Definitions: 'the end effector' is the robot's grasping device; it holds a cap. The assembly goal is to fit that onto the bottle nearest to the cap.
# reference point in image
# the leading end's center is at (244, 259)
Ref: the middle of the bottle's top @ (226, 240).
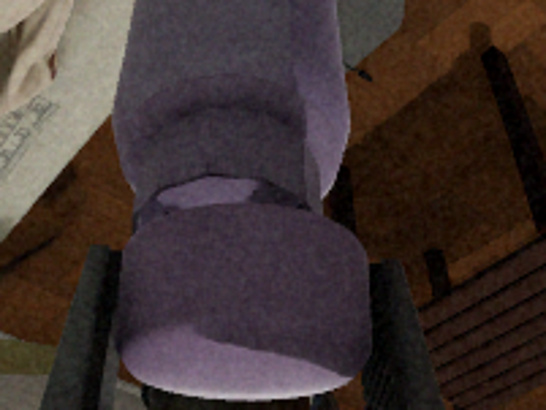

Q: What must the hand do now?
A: Tilt the cap's back end 13.7 deg toward the camera, pivoting on its leading end. Move the cap 5 mm left and 13 mm away from the camera. Then slide it straight on.
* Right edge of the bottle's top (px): (323, 244)
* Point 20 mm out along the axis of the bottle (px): (223, 305)
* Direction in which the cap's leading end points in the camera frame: [0.03, -0.92, 0.38]
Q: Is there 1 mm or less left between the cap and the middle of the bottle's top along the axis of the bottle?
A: No
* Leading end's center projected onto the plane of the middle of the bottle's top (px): (245, 207)
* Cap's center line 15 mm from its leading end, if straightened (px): (243, 313)
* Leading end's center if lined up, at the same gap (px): (224, 291)
